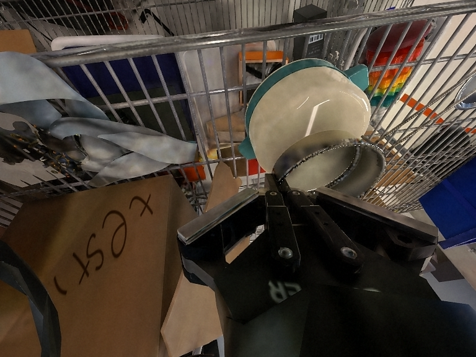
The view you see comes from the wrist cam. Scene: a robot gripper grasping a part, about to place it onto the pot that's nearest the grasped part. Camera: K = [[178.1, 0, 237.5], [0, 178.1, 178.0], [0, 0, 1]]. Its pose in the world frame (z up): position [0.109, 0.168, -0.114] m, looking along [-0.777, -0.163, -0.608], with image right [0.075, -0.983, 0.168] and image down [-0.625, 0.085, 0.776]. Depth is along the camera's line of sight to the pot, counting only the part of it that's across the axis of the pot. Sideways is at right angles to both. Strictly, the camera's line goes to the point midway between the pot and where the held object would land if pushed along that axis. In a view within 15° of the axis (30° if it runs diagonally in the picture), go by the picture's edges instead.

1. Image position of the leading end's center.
(313, 166)
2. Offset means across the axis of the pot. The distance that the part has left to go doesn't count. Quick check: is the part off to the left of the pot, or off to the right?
It's off to the left.
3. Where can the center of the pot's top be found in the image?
(313, 147)
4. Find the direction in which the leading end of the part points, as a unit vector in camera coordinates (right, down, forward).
[-0.13, -0.73, 0.67]
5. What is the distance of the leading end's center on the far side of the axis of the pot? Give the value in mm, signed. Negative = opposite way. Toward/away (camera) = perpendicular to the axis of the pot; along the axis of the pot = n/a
1.3
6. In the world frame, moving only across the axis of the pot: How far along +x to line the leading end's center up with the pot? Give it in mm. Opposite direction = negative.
7.3
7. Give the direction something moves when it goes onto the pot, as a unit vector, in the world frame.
[0.00, 0.00, -1.00]
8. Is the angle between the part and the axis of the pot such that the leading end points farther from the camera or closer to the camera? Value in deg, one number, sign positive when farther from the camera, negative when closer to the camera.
5
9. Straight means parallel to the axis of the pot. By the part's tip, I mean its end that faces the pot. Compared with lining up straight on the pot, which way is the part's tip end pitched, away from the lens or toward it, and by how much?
Away from the lens, 5°
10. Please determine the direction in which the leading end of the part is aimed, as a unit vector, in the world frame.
[-0.08, -0.04, -1.00]
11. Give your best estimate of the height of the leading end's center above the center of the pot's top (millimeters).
19.9 mm
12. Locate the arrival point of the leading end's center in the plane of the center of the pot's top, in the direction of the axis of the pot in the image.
(305, 153)
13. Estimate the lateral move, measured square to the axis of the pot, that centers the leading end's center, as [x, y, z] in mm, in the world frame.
[7.3, -6.3, 0.0]
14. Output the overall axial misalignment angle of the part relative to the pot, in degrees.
5°
